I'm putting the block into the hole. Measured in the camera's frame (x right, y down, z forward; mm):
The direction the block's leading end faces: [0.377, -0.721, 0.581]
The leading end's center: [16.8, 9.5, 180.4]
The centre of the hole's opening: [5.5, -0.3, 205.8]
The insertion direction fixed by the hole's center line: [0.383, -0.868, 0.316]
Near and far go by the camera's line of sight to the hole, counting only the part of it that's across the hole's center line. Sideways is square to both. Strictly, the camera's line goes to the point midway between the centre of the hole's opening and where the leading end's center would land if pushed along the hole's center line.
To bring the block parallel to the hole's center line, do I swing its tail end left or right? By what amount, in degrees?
right, 2 degrees
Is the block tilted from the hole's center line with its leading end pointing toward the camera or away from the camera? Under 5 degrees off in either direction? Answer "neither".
away
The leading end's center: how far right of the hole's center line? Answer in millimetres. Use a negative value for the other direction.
15.8
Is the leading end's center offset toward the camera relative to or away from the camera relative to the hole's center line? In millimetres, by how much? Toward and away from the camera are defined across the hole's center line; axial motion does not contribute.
toward, 21.7 mm
